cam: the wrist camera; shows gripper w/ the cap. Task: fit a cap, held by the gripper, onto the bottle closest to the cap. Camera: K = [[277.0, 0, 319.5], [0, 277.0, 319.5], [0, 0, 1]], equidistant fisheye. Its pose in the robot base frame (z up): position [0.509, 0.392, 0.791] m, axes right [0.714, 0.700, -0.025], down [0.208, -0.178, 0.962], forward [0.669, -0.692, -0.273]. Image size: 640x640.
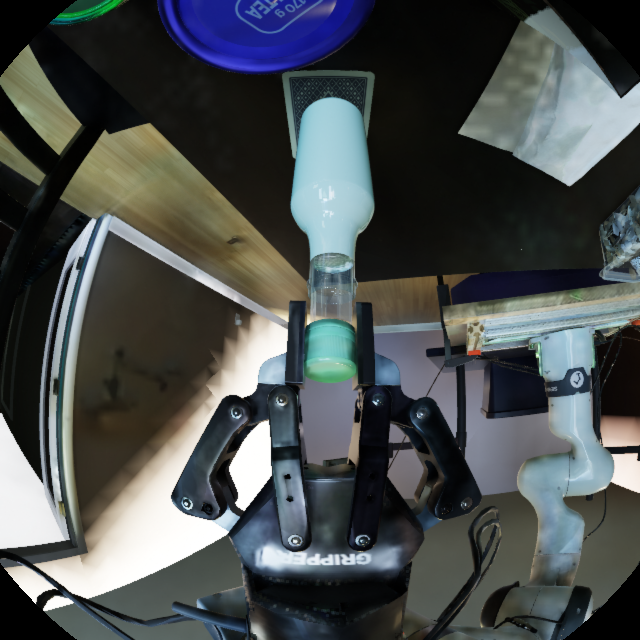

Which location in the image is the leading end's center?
(329, 333)

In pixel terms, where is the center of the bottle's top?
(331, 323)

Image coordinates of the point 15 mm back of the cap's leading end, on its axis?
(329, 362)

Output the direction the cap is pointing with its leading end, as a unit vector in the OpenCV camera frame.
[0.03, -0.81, 0.58]

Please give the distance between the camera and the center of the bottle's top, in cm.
13.0 cm

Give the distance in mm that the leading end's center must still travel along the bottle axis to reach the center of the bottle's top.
4.7 mm

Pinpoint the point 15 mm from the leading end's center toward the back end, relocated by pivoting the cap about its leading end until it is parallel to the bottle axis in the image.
(329, 365)

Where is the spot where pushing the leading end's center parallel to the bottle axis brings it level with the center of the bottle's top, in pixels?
(330, 324)

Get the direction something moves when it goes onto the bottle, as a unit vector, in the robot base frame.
[0.00, 0.00, -1.00]

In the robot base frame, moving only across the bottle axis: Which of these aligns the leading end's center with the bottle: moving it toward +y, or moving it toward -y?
+y

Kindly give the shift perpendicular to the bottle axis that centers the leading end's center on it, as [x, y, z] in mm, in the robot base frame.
[-1.2, 2.2, 0.0]

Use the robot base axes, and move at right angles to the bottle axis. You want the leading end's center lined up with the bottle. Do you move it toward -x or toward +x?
-x

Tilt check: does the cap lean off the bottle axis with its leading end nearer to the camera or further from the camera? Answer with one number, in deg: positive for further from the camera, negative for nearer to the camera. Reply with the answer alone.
20

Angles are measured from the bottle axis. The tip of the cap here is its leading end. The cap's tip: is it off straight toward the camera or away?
Away, by 20°.

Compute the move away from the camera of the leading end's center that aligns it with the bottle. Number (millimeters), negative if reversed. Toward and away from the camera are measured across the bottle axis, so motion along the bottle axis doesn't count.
-2.4
